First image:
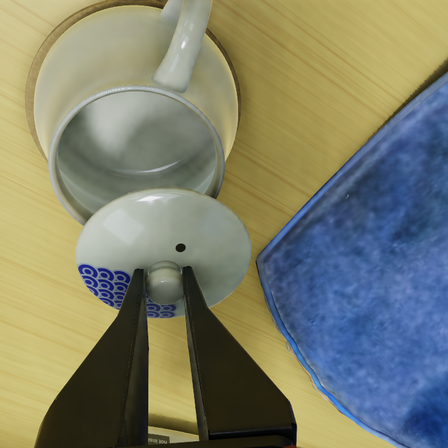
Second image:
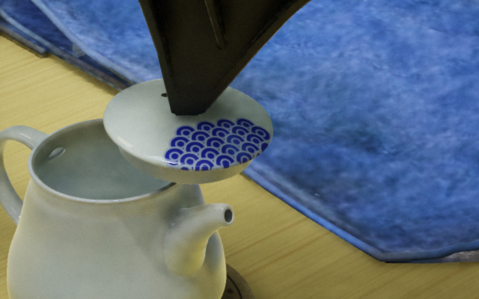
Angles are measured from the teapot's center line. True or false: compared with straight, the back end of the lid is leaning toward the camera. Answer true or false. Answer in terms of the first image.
false
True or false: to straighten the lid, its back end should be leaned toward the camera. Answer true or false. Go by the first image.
true
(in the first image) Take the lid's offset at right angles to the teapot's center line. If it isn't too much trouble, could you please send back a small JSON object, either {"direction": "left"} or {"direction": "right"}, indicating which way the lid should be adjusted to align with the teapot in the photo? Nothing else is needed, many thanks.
{"direction": "left"}
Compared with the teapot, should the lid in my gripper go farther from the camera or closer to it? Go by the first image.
It should go closer to the camera.
